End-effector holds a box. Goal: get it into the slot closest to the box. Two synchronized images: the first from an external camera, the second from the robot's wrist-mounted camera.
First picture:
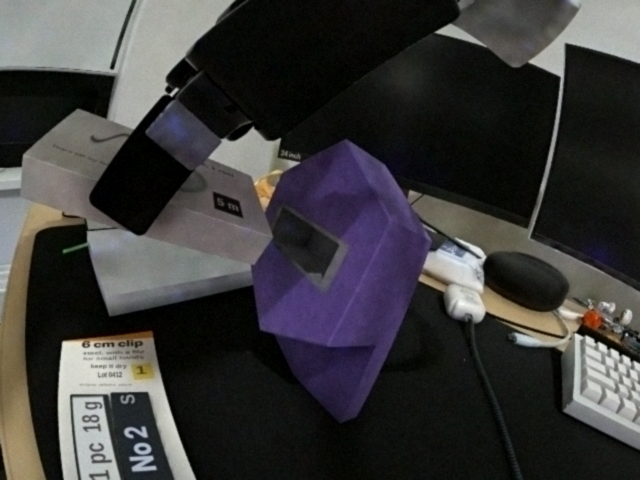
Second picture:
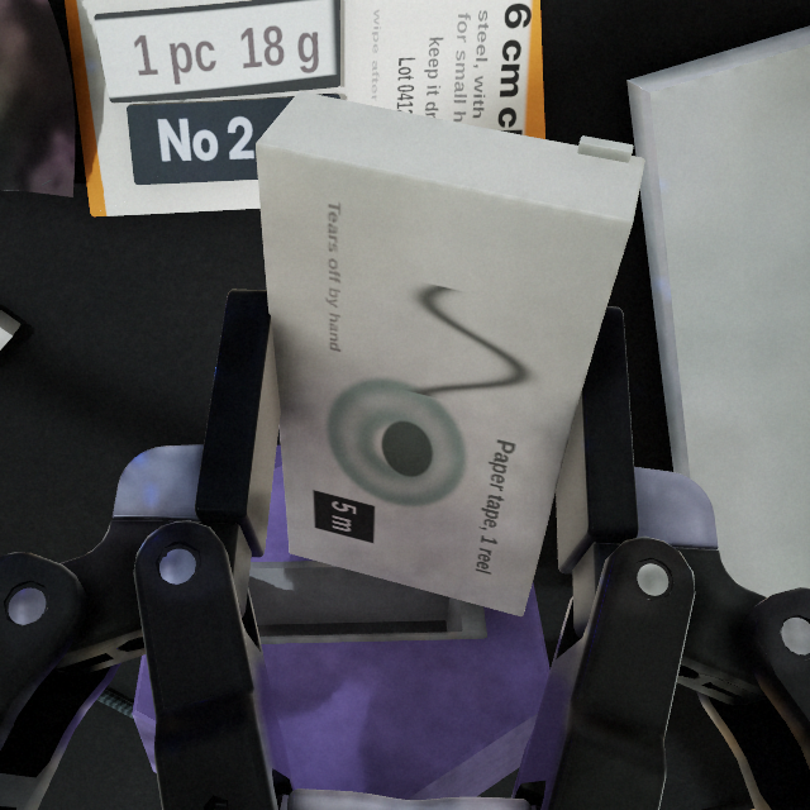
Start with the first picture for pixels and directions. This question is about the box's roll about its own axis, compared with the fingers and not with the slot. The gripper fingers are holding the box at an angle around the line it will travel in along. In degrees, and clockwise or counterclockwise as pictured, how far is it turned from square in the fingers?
14 degrees, clockwise

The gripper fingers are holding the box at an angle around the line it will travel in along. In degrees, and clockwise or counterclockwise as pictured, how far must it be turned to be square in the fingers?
14 degrees, counterclockwise

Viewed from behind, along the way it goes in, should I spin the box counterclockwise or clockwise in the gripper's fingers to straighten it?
counterclockwise

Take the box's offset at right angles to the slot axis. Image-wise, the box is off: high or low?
High

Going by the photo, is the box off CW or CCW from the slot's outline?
It's off 19° CW.

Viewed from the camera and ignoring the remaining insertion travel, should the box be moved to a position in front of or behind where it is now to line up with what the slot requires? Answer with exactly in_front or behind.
in_front
